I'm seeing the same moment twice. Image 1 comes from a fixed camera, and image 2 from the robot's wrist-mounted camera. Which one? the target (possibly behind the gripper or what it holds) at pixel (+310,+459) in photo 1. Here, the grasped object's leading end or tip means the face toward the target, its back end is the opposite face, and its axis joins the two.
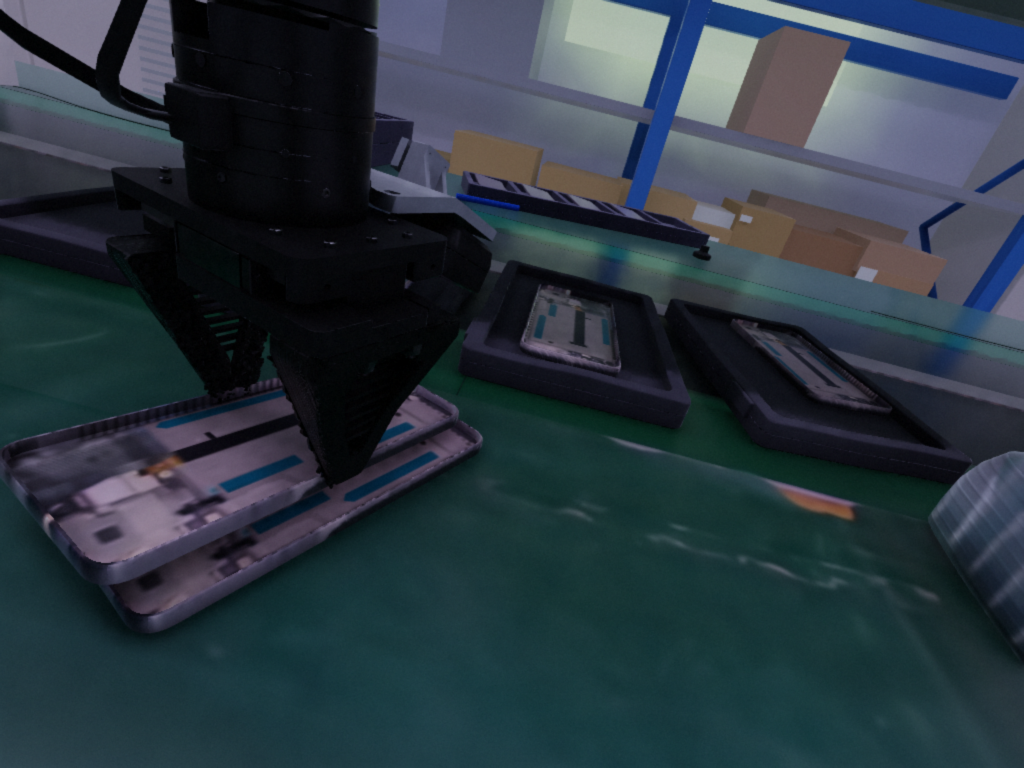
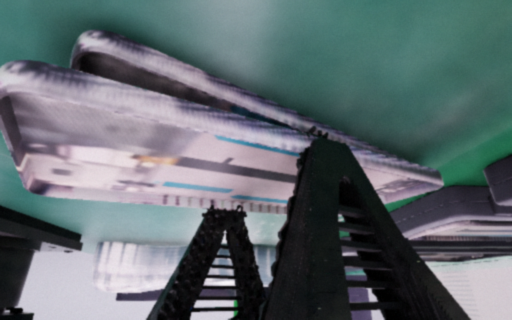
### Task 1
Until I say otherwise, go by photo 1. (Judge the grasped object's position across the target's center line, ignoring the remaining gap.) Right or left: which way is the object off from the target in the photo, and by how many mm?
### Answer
Left, 12.5 mm
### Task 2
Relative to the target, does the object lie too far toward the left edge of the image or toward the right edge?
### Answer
It lies too far toward the left edge.
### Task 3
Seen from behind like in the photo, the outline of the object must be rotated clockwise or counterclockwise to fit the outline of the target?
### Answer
clockwise
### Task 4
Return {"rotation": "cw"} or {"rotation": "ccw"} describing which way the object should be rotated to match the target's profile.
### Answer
{"rotation": "cw"}
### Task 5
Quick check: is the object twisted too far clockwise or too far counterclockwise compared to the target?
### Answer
counterclockwise
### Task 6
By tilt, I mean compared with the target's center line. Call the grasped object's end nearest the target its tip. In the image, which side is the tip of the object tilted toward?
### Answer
Left
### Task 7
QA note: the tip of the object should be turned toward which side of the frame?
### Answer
Right
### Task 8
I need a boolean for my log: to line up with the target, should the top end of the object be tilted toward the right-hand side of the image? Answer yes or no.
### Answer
no
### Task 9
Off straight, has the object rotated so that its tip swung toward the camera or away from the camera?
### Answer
Toward the camera
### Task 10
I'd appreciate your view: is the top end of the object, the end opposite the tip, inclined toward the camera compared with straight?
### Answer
No
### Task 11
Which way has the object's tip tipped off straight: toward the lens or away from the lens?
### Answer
Toward the lens, by 3°.
